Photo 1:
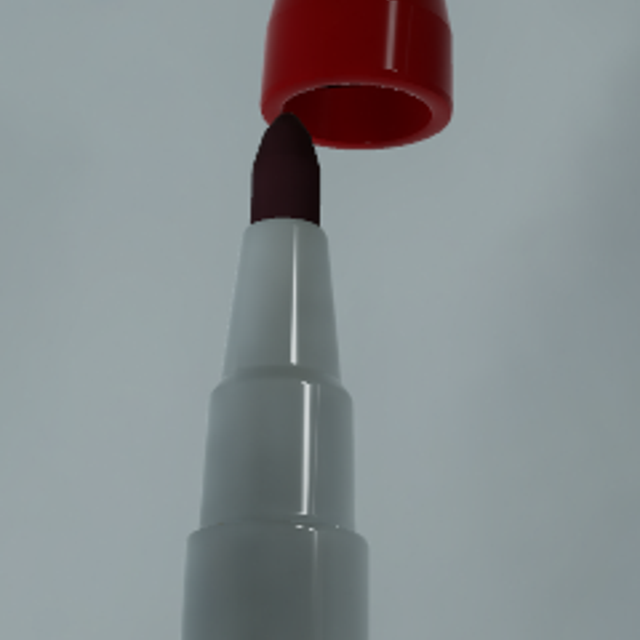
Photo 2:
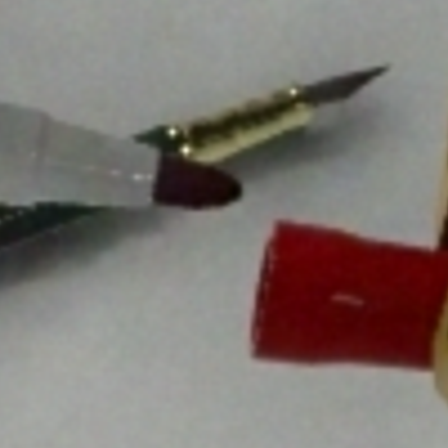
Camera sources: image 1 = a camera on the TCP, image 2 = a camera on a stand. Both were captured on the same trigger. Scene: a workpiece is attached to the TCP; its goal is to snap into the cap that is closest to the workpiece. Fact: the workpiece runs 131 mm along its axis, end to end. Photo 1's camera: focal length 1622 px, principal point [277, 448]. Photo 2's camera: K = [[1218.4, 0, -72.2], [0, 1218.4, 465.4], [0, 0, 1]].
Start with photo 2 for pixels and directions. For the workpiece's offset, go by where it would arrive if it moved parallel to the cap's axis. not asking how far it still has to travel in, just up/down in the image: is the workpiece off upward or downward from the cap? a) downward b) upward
b

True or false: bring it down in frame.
True

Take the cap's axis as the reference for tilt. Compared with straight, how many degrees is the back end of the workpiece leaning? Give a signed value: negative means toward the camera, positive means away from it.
-5°

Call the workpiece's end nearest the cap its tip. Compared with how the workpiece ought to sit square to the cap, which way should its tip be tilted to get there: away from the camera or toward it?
Toward it

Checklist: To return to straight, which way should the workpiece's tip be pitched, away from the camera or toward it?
The tip should be pitched 5° toward the camera.

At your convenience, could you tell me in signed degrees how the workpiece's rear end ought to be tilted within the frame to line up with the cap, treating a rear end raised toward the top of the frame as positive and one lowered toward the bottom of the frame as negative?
-3°

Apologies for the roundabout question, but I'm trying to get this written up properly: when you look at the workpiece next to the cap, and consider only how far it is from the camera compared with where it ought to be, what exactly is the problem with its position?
It's too close to the camera

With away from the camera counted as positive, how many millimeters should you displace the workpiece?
3 mm
